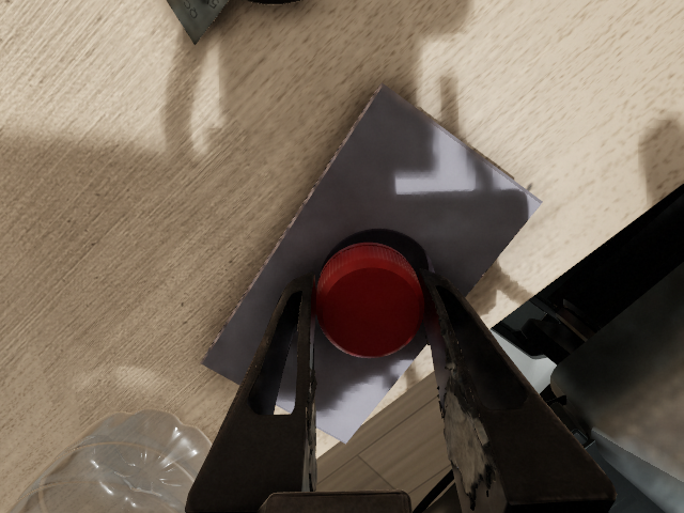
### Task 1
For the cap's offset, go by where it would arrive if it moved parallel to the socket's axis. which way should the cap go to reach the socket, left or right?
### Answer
right

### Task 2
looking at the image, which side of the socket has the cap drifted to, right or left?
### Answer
left
